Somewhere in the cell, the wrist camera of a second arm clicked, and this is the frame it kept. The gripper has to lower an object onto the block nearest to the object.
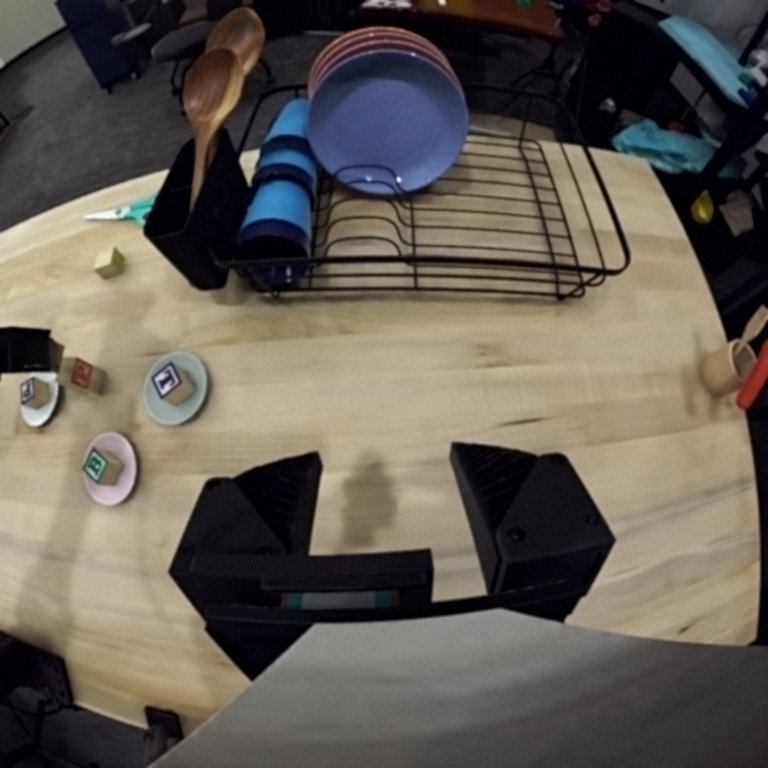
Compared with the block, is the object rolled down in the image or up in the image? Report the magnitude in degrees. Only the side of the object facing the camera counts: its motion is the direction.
Down, 0.3°
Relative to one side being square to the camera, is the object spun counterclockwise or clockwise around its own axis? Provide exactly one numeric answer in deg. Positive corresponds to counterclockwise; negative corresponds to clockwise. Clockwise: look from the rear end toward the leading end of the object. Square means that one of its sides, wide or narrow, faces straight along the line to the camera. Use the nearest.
14.9
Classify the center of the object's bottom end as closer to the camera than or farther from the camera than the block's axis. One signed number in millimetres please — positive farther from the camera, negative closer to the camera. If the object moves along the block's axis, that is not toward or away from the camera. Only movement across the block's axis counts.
3
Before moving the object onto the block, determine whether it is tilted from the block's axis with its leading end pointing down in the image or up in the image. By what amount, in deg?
Up, 1.2°
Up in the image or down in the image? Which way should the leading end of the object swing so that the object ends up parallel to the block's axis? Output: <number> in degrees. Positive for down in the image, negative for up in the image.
1.2
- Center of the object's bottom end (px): (53, 360)
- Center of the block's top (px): (65, 369)
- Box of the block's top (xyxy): [54, 356, 76, 382]
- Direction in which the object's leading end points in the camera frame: [-0.01, 0.26, 0.97]
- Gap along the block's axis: 19 mm
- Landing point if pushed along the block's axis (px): (64, 365)
